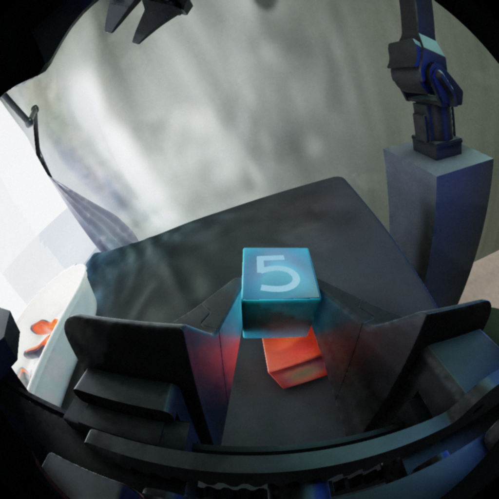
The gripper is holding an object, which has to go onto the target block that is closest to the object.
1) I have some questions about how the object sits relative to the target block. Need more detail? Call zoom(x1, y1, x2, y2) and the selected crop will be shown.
zoom(190, 220, 360, 390)
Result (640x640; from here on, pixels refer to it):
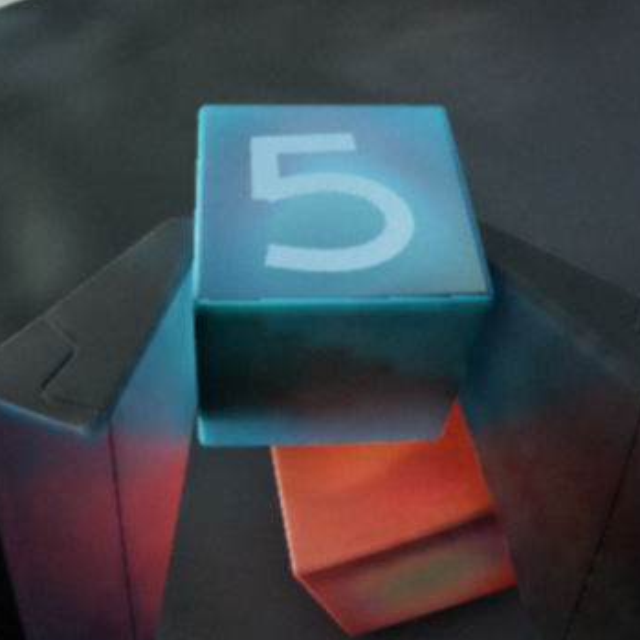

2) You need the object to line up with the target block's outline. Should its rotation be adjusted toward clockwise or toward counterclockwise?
It should be adjusted toward counterclockwise.

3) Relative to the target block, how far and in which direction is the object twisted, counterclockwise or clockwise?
It's twisted 7° clockwise.

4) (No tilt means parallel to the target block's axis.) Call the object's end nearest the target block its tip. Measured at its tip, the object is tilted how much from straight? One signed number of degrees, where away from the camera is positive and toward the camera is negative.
+10°

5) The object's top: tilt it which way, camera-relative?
Away from the camera.

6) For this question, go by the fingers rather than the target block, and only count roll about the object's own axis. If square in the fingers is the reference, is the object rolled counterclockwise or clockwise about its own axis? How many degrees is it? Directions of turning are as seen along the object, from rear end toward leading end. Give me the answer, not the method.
0 deg

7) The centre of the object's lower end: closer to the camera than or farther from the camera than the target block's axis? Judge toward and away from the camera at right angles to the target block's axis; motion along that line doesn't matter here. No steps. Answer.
farther

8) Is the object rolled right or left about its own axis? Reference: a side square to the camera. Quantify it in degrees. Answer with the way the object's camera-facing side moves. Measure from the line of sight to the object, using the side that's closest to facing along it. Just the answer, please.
10 deg right
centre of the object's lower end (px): (315, 348)
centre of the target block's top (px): (376, 451)
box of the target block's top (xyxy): [261, 335, 511, 576]
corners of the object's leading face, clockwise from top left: (204, 262), (410, 261), (441, 442), (199, 448)
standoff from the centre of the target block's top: 16 mm
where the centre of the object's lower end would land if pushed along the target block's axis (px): (347, 410)
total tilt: 21 deg
